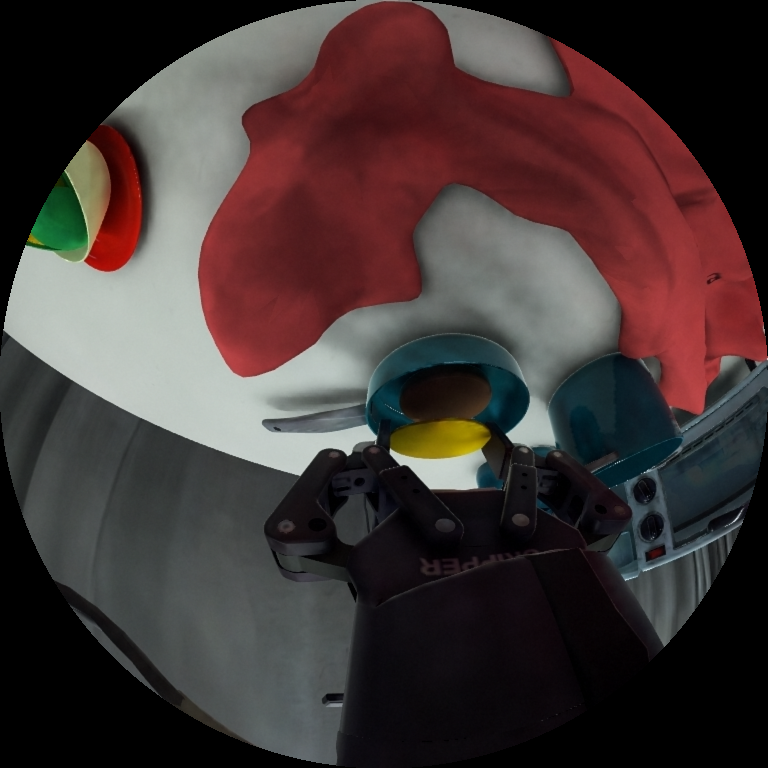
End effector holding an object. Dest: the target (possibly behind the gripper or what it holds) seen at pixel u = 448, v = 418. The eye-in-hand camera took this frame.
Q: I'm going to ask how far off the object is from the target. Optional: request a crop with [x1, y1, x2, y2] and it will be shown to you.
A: [300, 240, 630, 570]
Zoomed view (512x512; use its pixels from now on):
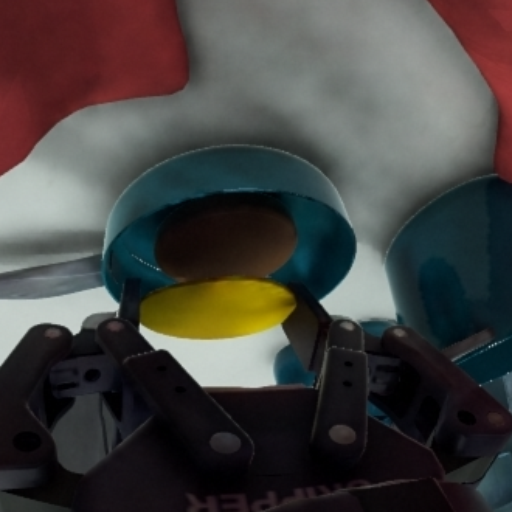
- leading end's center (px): [215, 310]
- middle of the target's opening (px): [230, 277]
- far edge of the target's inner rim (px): [233, 327]
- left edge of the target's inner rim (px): [108, 289]
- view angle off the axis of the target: 60°
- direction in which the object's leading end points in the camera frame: [0.04, -0.83, 0.55]
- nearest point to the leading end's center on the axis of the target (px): [234, 312]
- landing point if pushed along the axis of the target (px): [212, 273]

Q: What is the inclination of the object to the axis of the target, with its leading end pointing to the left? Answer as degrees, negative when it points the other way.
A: -2

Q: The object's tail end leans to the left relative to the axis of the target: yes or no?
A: yes

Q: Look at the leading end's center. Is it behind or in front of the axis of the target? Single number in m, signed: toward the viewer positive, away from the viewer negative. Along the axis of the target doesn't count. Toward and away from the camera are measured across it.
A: +0.0046

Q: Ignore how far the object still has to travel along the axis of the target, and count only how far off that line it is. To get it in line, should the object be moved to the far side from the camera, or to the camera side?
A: To the far side from the camera, 4.6 mm.

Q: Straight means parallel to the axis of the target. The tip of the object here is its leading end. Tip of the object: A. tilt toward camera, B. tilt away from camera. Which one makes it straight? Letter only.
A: B

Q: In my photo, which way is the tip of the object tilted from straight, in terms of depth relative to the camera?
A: Toward the camera
